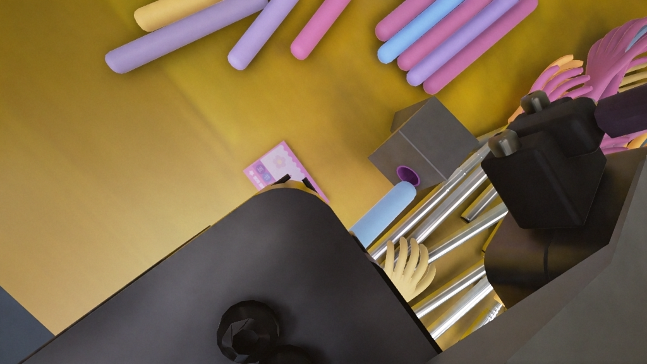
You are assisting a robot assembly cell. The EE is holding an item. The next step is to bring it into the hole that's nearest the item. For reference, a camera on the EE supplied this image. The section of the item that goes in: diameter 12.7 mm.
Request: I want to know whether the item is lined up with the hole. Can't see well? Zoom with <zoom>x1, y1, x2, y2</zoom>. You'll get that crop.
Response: <zoom>350, 130, 460, 240</zoom>
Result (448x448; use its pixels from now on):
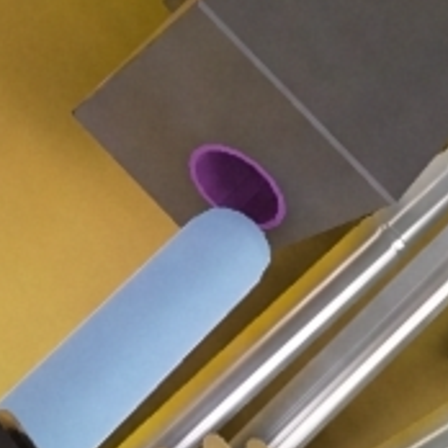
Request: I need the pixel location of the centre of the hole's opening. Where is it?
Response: (235, 187)
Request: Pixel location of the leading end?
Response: (238, 236)
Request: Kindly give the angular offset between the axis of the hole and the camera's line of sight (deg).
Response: 57°
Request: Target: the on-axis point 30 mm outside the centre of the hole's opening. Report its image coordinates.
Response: (108, 325)
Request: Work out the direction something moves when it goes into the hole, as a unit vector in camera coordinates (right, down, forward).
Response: [0.69, -0.64, 0.34]
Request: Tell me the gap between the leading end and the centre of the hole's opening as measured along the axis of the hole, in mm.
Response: 5.1 mm
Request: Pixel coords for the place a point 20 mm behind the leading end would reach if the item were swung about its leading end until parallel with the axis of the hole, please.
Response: (154, 330)
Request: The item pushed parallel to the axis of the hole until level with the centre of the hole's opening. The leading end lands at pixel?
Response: (258, 214)
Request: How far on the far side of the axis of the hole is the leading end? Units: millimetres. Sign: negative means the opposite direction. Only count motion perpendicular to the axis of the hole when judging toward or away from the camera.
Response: 1.7
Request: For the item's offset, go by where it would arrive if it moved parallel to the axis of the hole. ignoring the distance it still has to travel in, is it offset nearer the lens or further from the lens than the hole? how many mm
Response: further from the lens, 1.7 mm
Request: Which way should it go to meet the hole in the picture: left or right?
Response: Left
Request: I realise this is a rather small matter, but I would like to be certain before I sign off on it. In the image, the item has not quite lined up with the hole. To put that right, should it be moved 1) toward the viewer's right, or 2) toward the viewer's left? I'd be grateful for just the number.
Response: 2
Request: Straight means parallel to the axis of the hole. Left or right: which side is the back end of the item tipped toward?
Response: Left
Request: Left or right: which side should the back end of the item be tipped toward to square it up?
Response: Right
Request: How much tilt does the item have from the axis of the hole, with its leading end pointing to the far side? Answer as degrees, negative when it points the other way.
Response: 5
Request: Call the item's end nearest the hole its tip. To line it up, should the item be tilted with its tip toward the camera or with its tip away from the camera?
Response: Tilt it 5° with its tip toward the camera.
